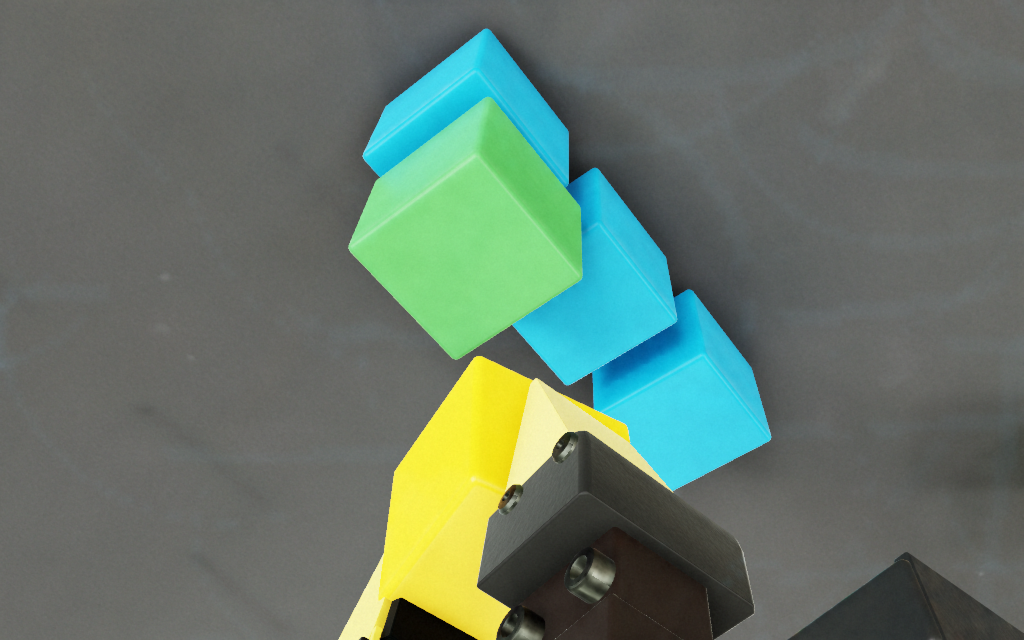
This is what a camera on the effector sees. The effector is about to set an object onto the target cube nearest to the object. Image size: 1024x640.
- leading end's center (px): (509, 447)
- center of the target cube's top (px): (582, 309)
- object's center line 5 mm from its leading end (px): (509, 467)
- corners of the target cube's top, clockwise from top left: (483, 295), (599, 219), (680, 322), (566, 389)
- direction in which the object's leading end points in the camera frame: [-0.01, -0.55, 0.84]
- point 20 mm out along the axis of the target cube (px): (583, 361)
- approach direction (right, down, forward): [0.05, -0.52, 0.85]
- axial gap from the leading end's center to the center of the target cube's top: 48 mm
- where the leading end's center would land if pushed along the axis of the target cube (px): (520, 307)
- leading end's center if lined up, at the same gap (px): (585, 450)

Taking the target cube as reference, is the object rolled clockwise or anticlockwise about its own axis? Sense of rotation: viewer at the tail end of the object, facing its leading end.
anticlockwise

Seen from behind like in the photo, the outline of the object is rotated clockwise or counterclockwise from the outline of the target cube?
counterclockwise

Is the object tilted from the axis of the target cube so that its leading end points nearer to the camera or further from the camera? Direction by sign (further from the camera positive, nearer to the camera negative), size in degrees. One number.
-2.0

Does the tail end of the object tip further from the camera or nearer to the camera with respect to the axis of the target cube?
further

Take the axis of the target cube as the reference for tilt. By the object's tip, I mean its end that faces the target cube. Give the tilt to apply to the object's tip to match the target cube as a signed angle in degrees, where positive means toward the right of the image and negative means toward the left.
+3.5°

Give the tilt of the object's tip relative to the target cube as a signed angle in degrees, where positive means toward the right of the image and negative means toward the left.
-3.5°

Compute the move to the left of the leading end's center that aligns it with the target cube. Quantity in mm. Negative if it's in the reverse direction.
-13

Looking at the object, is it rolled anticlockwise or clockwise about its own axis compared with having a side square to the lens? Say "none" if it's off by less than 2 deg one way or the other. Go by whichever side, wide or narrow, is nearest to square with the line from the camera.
clockwise
